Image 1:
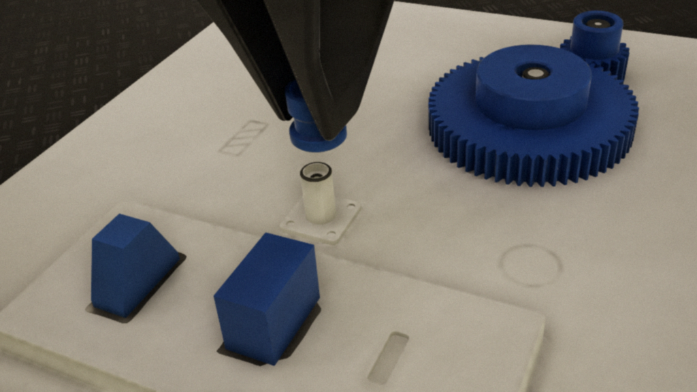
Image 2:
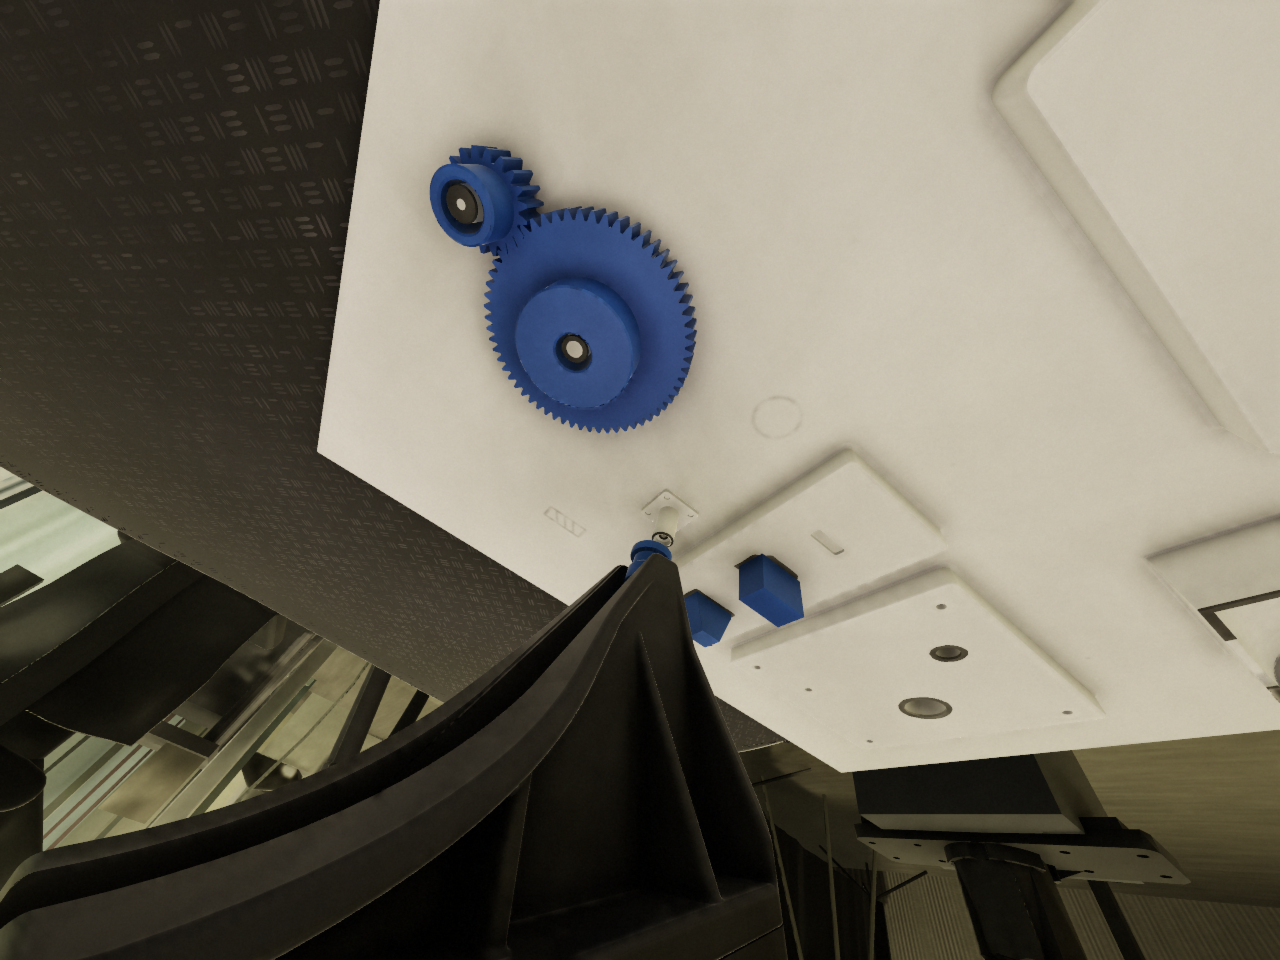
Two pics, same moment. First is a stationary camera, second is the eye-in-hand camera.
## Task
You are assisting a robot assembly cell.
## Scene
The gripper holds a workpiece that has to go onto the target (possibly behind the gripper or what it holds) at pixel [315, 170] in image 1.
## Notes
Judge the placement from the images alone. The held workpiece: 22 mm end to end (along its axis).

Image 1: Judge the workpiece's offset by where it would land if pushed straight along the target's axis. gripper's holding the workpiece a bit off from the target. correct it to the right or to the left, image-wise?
to the left

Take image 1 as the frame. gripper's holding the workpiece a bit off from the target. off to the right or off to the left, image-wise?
to the right

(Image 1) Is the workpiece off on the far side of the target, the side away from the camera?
Yes

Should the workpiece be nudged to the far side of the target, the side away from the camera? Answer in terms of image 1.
No
